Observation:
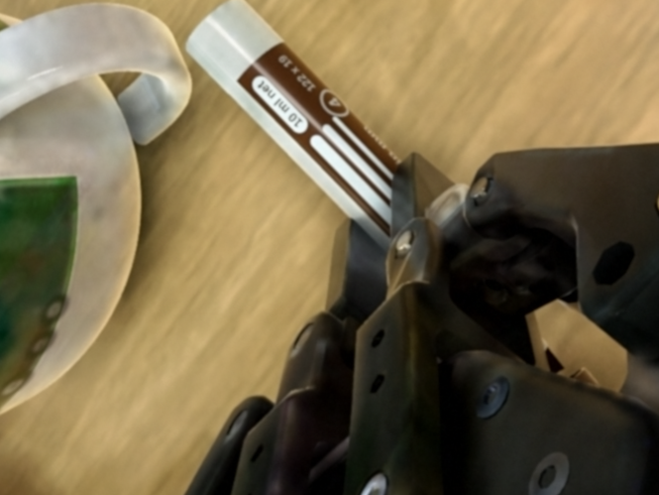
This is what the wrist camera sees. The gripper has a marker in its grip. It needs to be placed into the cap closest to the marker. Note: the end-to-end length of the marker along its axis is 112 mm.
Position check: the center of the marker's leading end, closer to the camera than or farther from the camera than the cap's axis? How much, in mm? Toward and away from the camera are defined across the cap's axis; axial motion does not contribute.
Hard to tell from this view: probably between 8.0 mm closer and 6.0 mm farther. A closer look or another angle would help.

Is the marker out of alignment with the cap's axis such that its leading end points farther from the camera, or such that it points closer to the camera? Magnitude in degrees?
Farther, 13 degrees

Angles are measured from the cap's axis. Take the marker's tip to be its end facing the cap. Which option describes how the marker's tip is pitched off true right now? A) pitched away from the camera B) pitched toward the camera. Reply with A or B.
A

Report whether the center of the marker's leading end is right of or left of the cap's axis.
Right

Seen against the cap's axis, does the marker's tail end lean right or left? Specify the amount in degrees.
Left, 9 degrees

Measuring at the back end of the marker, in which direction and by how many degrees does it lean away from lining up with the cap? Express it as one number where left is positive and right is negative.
+9°
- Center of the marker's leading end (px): [559, 375]
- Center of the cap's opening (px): [557, 388]
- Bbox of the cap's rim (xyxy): [531, 369, 582, 407]
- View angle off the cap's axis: 86 degrees
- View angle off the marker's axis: 74 degrees
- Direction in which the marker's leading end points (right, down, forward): [0.70, 0.70, -0.12]
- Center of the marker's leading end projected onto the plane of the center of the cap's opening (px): [564, 382]
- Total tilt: 16 degrees
